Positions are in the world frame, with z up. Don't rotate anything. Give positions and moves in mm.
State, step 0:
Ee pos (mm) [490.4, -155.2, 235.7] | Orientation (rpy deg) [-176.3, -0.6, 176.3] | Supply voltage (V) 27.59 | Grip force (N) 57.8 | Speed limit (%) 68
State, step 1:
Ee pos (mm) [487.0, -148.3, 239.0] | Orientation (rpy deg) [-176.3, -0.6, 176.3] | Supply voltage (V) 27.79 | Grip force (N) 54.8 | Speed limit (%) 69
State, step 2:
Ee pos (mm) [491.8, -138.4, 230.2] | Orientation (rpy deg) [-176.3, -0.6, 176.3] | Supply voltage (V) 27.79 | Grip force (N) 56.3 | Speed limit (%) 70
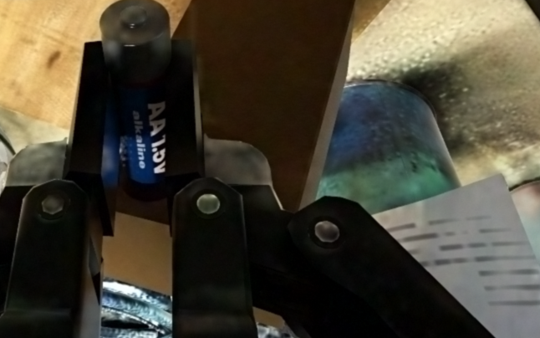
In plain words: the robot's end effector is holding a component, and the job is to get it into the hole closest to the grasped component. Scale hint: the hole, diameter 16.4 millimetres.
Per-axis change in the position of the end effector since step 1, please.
[4.8, 9.9, -8.8]

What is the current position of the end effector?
[491.8, -138.4, 230.2]

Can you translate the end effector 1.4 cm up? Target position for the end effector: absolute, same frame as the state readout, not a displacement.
[491.8, -138.4, 244.2]
